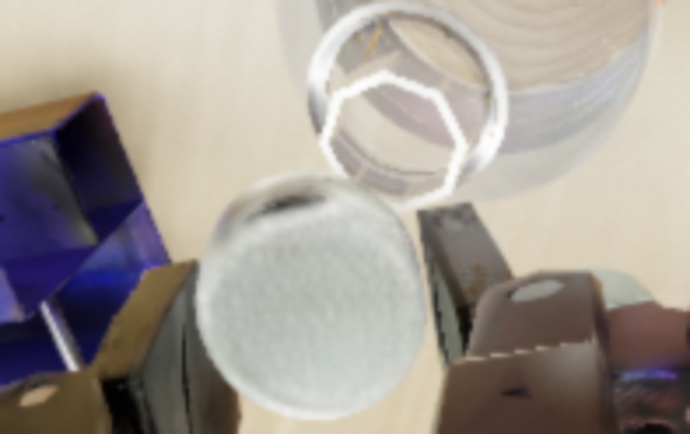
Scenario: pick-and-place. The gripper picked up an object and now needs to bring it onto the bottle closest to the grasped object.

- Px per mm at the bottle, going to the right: 7.0
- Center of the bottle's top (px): [392, 144]
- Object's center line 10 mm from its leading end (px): [308, 306]
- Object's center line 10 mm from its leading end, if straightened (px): [284, 322]
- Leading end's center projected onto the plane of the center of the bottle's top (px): [392, 156]
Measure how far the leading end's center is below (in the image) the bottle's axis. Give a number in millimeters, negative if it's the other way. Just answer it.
1.8
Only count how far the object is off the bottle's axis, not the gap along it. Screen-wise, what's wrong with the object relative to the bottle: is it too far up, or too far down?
It's too far down on the screen.
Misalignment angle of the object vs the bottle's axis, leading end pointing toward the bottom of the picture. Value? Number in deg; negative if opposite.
12
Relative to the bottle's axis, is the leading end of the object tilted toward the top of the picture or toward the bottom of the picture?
Down
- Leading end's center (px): [311, 279]
